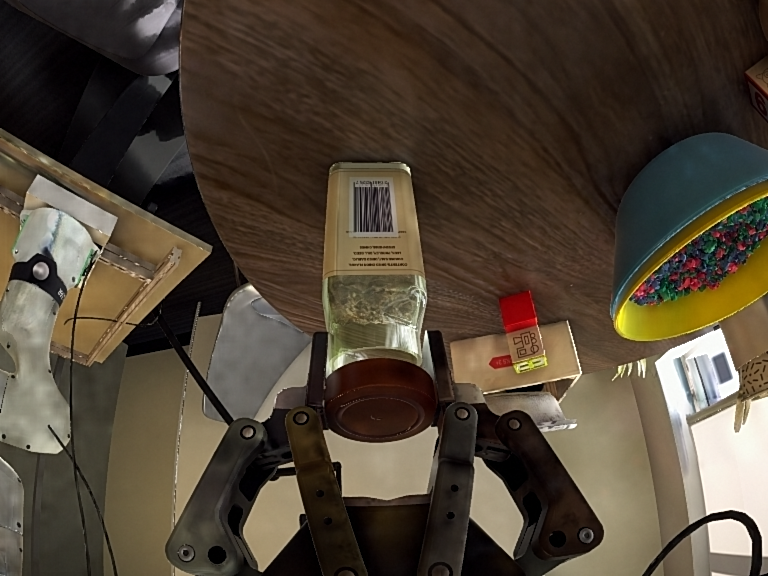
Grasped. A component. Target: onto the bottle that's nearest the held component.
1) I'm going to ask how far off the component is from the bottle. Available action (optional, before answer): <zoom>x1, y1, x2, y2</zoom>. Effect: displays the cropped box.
<zoom>270, 310, 460, 500</zoom>
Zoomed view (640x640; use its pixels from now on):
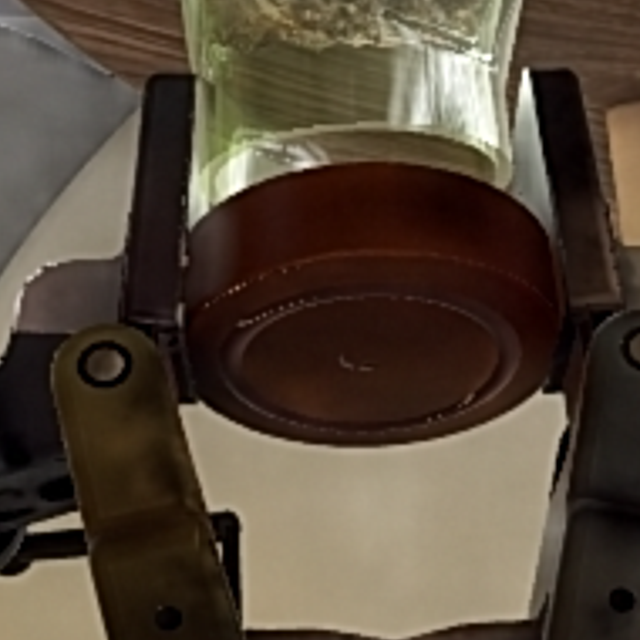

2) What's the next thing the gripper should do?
Tilt the component's back end 17.6 degrees away from the camera, pivoting on its leading end. Then guide it straight on.

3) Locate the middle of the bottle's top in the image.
[356, 183]

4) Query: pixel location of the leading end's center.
[365, 277]

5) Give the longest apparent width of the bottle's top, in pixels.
315

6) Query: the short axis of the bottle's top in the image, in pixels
109

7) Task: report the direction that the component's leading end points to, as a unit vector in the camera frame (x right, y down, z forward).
[-0.05, -0.65, 0.76]

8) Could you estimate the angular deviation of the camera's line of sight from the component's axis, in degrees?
56.3

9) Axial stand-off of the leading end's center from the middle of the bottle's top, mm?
12 mm

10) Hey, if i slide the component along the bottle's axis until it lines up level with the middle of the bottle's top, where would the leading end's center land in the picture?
[361, 183]
